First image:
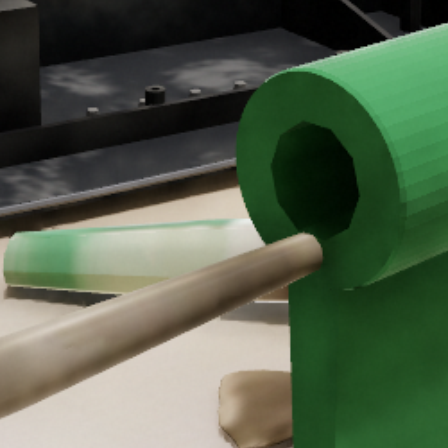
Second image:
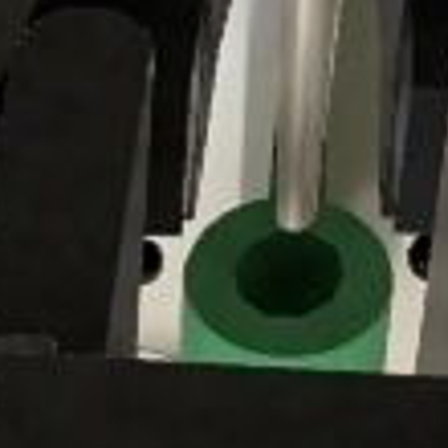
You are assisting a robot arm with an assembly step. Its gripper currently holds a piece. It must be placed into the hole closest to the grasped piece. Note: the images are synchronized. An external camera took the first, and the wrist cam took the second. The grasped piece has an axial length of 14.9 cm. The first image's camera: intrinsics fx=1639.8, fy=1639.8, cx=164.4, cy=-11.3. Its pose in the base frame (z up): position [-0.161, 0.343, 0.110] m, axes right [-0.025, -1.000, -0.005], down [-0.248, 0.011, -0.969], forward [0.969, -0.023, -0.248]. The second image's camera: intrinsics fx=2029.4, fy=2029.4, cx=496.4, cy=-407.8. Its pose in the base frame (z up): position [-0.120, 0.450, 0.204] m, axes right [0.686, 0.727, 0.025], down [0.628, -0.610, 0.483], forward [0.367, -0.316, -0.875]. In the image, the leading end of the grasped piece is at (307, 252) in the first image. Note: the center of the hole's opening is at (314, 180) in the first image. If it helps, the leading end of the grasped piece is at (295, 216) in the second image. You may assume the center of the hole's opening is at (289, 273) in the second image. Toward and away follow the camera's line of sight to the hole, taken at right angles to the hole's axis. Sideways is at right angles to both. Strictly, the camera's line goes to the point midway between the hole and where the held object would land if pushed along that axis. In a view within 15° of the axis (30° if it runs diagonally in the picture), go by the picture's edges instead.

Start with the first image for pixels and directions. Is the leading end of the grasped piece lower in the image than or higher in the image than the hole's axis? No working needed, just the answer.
Lower
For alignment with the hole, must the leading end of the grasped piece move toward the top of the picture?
Yes
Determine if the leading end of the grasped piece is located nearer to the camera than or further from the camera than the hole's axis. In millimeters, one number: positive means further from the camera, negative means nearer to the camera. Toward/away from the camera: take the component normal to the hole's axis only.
3.9
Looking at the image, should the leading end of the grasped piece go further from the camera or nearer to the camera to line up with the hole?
Nearer
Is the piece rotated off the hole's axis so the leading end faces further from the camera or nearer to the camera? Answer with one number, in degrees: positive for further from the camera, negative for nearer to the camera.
0
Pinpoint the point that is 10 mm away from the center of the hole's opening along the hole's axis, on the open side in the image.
(239, 207)
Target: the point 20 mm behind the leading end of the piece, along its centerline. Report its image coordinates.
(155, 314)
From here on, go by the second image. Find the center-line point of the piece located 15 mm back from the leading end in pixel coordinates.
(302, 111)
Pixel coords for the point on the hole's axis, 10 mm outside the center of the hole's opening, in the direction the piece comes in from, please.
(294, 203)
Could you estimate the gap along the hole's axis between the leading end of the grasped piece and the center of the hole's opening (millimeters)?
0.5 mm
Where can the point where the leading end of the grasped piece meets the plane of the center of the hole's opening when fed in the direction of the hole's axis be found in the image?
(295, 220)
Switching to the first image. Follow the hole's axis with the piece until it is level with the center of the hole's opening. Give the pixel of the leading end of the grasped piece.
(311, 251)
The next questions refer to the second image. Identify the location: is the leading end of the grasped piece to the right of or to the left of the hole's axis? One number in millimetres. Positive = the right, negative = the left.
0.2
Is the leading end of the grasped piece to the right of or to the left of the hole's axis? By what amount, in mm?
Right, 0.2 mm
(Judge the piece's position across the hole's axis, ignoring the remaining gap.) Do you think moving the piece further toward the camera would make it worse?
No
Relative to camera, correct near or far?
Near
